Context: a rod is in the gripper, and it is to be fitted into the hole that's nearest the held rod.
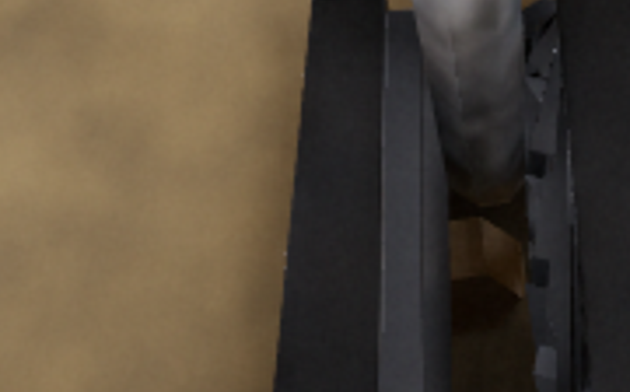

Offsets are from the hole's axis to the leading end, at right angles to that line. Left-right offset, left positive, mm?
-4 mm
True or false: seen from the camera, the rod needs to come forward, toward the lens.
True
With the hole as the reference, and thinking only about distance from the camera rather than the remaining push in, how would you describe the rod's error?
Further from the camera than the target
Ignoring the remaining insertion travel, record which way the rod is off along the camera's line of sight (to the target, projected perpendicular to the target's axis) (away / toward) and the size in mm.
Away, 9 mm
